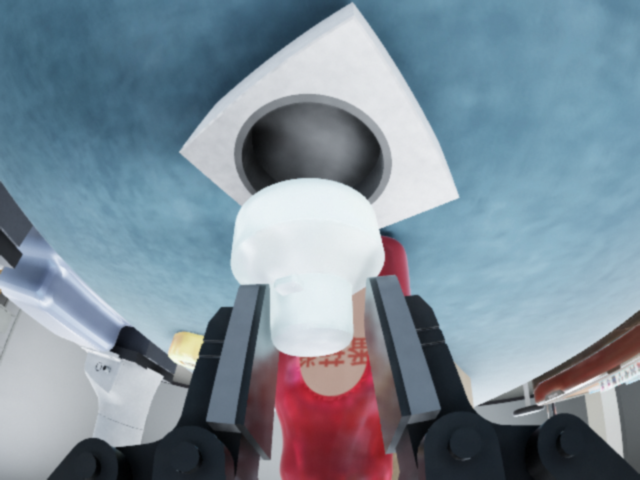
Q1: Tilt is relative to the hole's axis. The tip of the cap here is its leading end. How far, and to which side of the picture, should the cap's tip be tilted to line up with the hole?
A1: 9° to the right

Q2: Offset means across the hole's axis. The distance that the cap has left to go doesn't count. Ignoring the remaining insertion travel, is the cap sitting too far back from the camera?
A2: Yes.
